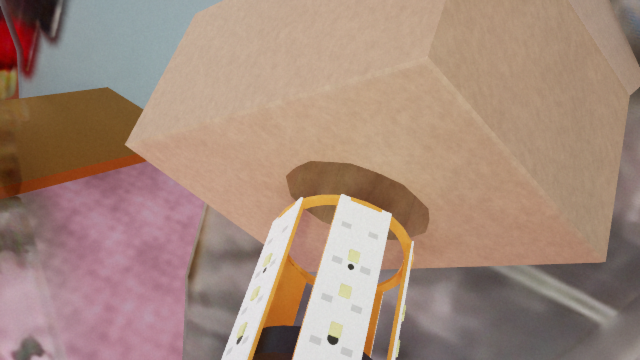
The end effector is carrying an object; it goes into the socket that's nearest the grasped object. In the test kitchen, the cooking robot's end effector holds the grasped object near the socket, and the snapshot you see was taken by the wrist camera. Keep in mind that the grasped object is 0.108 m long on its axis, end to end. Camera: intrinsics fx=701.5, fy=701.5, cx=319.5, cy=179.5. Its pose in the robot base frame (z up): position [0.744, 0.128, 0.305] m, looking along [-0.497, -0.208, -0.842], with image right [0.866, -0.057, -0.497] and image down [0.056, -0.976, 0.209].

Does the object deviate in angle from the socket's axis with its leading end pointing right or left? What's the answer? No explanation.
left

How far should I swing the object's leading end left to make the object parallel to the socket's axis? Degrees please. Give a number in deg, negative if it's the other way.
-3

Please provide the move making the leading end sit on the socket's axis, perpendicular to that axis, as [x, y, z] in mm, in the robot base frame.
[0.7, 1.1, 1.1]

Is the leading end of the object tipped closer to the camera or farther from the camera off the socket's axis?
farther

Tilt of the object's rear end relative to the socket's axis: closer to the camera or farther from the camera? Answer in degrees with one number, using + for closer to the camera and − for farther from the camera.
18

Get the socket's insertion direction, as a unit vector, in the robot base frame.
[0.00, 0.70, -0.71]

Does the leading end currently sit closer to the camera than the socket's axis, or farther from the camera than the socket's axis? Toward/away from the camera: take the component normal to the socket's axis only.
farther

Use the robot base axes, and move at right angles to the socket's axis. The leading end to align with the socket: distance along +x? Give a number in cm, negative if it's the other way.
0.07

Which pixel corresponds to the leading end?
(342, 246)

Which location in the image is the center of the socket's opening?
(356, 203)

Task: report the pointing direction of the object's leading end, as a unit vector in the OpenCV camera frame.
[0.22, -0.67, 0.71]

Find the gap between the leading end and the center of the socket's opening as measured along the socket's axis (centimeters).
1.30 cm

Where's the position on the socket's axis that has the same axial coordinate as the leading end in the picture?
(342, 244)

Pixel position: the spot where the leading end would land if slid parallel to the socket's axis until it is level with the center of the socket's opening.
(356, 206)
